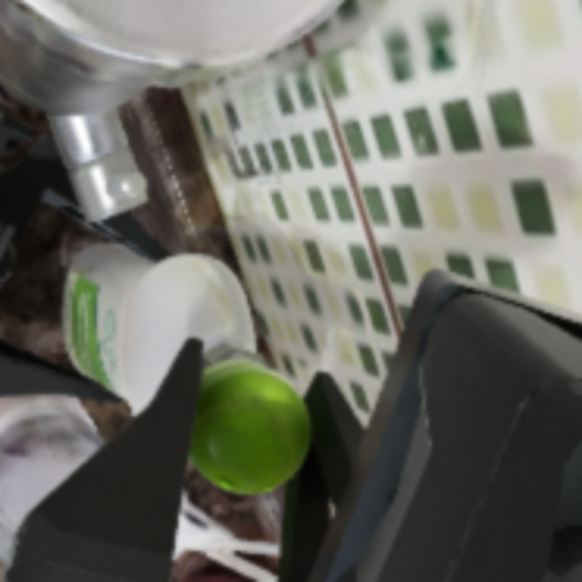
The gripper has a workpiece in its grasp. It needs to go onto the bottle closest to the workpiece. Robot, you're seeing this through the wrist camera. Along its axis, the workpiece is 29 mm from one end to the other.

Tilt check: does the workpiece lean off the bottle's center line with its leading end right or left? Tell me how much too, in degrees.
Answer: right, 12°

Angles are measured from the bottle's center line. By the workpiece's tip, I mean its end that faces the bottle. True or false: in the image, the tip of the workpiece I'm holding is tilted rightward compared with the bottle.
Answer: True

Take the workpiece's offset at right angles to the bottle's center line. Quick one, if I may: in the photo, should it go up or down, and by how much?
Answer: Down, 2.9 mm

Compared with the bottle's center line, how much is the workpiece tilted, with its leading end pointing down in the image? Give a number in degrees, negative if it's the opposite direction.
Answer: 6
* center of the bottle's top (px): [239, 384]
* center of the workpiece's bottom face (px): [235, 417]
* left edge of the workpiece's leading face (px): [177, 421]
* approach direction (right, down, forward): [-0.39, -0.17, 0.91]
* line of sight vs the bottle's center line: 22°
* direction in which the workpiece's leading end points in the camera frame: [-0.19, -0.07, 0.98]
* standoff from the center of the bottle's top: 47.4 mm
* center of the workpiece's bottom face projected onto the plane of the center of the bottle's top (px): [181, 379]
